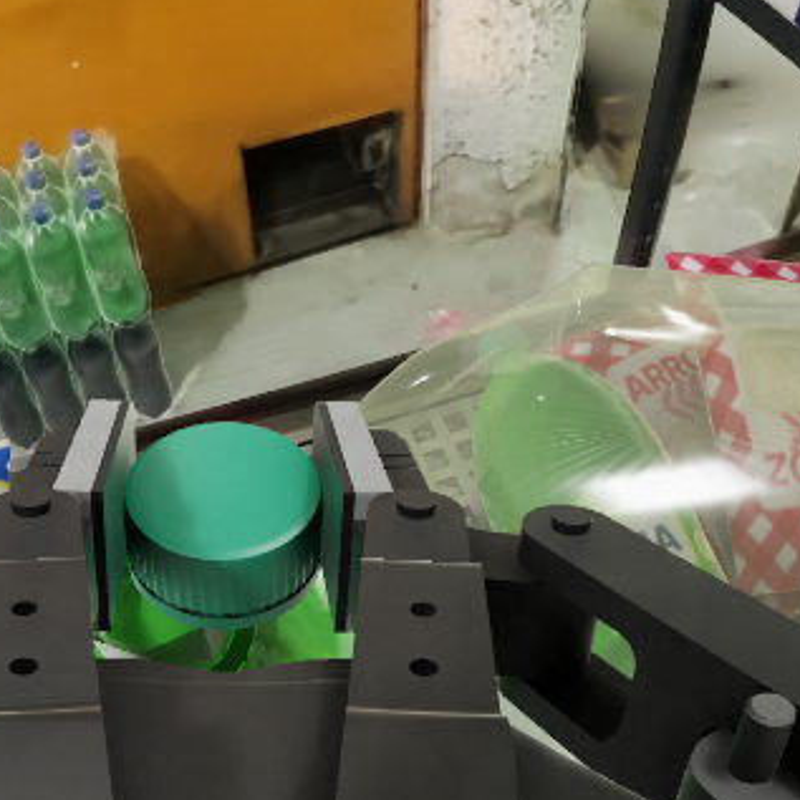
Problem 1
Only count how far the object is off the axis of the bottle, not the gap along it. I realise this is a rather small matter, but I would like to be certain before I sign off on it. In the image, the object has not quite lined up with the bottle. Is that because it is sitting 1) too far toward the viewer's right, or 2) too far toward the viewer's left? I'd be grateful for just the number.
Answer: 1
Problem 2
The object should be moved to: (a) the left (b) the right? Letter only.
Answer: a
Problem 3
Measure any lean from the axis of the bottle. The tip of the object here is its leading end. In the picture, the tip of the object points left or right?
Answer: left
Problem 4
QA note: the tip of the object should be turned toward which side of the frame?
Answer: Right
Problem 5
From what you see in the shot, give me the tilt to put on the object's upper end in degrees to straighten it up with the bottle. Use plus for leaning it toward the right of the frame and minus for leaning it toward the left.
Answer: -9.1°
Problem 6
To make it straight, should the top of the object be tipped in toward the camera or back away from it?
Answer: It should be tipped 10.3 degrees in toward the camera.
